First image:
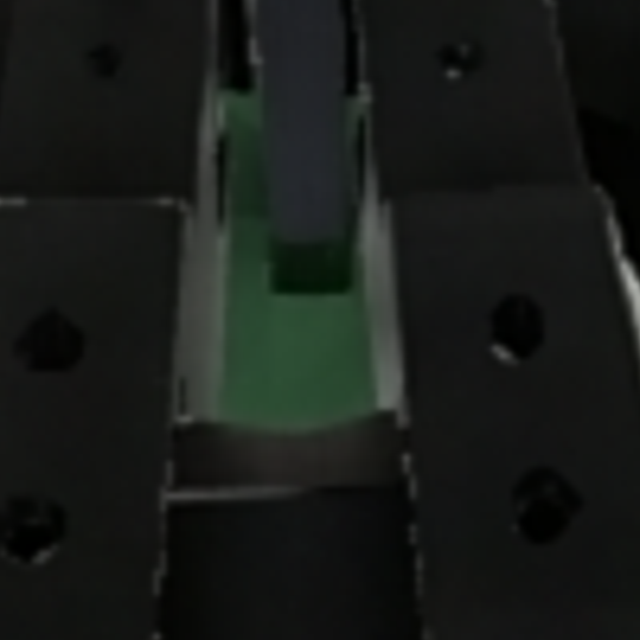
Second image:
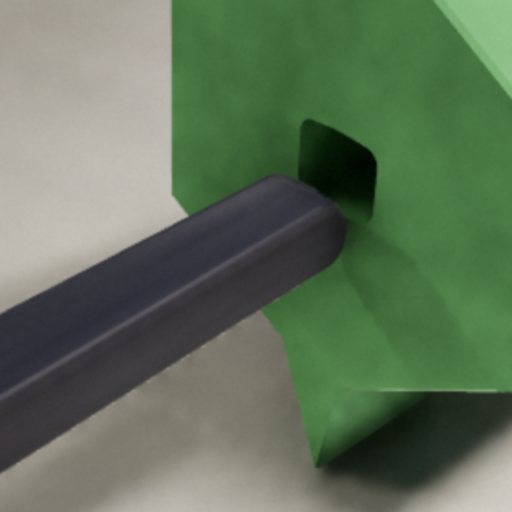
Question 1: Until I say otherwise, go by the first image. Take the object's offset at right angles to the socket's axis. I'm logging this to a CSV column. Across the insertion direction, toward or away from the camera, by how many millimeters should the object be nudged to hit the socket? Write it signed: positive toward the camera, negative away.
3.4
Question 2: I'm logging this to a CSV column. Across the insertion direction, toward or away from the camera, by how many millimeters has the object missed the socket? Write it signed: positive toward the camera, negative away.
-3.4
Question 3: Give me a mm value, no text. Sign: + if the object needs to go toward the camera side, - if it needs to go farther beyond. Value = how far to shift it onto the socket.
3.4
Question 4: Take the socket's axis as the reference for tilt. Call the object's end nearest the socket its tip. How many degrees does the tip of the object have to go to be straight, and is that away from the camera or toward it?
8°, away from the camera
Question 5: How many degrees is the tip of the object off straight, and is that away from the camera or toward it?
8°, toward the camera
